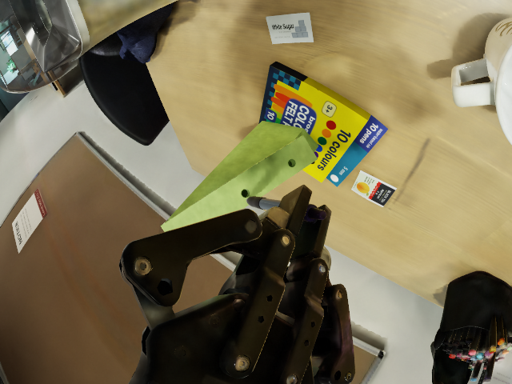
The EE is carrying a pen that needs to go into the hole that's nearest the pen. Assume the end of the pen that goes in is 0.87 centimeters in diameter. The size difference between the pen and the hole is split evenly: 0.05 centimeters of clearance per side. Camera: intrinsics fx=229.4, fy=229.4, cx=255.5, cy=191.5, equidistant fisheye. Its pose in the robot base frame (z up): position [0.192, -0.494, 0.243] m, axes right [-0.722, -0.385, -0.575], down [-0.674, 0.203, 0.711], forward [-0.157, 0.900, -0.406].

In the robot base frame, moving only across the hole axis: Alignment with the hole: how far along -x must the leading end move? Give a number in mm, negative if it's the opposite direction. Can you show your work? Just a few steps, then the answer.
Move right ≈ -2.2 mm, along [-0.74, -0.19, -0.65]
Move down in the image ≈ -7.8 mm, along [-0.67, 0.21, 0.71]
x: -2.2 × -0.74 + -7.8 × -0.67 = 6.9 mm
Answer: -6.9

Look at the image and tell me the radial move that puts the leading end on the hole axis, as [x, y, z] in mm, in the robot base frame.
[6.9, -1.2, -4.0]

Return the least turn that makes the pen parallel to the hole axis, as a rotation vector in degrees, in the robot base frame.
[-3, 1, 5]

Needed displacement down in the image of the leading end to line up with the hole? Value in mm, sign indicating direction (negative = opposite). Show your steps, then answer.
Leading end at (247, 200), hole at (245, 193)
Gap along the axis ≈ 2.4 mm
Pushed straight in, it lands at (247, 200)
Its miss has a component of 7.0 px down in the image
Scale that way ≈ 0.9 px/mm
Offset = 7.0 / 0.9 = 7.8 mm
Answer: -7.8

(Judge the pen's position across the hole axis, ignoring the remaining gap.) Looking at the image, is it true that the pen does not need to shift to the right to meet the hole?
Yes

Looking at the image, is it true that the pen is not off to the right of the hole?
No

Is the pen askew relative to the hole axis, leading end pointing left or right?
left

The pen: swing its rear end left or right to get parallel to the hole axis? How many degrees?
left, 6 degrees

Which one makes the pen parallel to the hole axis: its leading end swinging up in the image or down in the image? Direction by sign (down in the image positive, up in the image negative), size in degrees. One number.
1
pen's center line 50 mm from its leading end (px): (263, 203)
